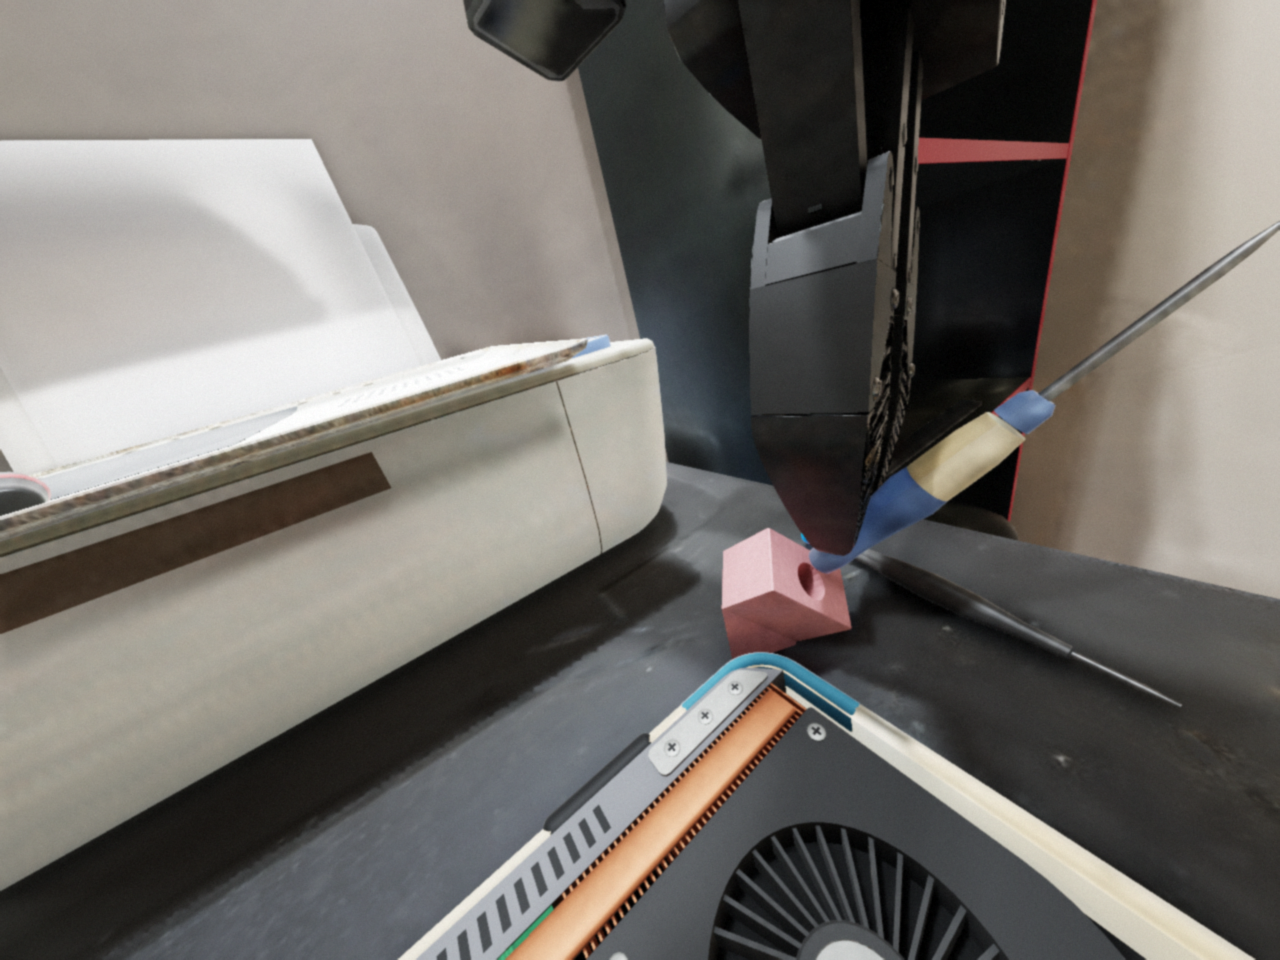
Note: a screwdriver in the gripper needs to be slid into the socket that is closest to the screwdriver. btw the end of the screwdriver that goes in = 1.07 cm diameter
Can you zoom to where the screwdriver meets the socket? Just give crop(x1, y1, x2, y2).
crop(740, 470, 930, 660)
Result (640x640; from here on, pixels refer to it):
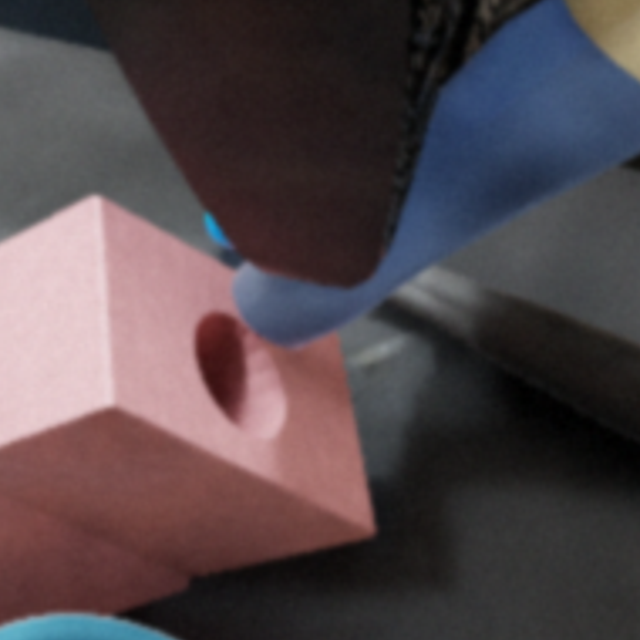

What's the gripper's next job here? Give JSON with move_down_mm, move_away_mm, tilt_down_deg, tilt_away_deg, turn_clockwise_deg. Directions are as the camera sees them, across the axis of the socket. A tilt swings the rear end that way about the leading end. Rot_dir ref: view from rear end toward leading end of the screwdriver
{"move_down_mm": 4.4, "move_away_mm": -4.7, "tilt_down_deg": 12, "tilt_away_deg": 3, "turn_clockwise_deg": 0}
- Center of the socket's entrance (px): [240, 373]
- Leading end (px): [255, 319]
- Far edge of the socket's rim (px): [272, 360]
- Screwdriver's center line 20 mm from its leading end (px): [404, 210]
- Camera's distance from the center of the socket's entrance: 14.7 cm
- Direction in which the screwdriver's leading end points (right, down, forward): [-0.40, 0.65, 0.64]
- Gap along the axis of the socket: 1.6 mm
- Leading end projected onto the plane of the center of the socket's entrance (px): [243, 323]
